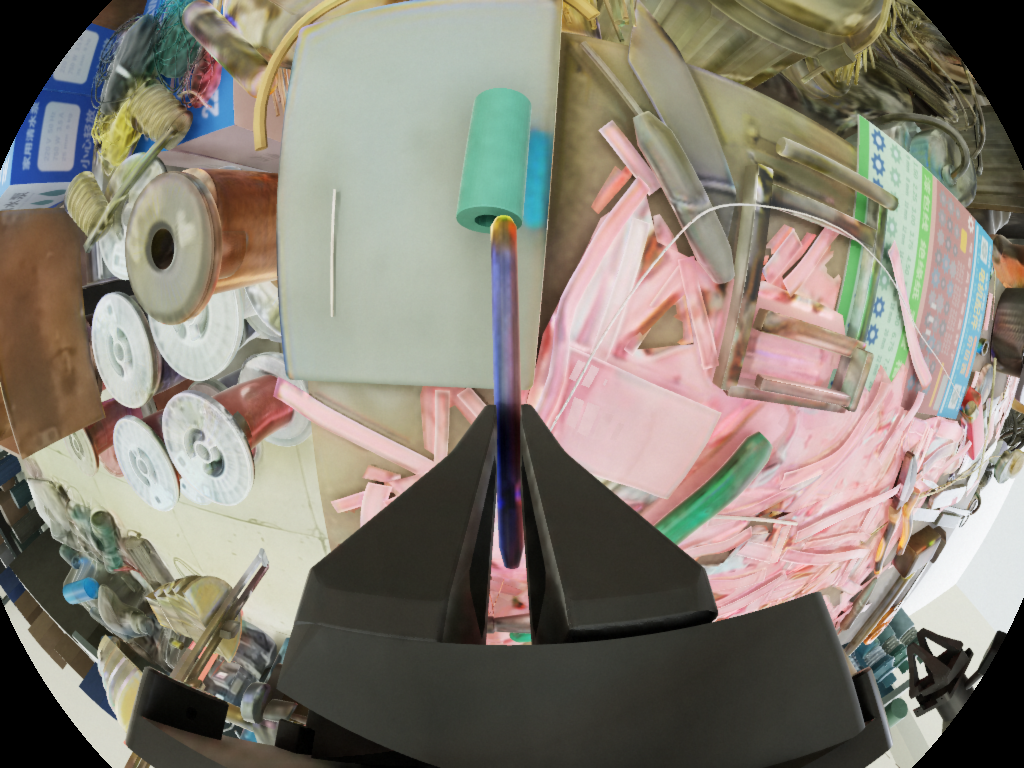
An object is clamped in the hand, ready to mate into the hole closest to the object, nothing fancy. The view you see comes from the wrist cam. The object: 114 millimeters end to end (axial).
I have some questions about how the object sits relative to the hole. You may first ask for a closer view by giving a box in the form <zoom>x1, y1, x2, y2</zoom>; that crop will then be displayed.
<zoom>440, 180, 560, 300</zoom>
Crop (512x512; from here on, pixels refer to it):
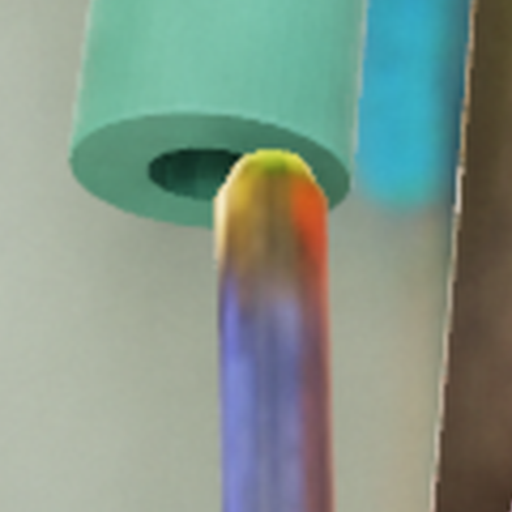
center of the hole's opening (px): x=209, y=175
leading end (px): x=270, y=164
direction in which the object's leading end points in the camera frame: [-0.02, -1.00, 0.00]
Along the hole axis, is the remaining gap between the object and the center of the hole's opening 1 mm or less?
yes
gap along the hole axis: 1 mm
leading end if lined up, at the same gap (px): x=208, y=185
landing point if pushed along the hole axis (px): x=271, y=154
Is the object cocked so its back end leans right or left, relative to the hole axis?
right
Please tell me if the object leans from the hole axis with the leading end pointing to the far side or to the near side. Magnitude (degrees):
0 degrees
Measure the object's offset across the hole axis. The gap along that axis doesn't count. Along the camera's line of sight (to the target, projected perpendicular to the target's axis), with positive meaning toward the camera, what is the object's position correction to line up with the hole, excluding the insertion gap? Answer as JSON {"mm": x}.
{"mm": -5}
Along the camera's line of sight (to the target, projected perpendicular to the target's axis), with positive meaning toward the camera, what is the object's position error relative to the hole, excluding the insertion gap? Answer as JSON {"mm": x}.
{"mm": 5}
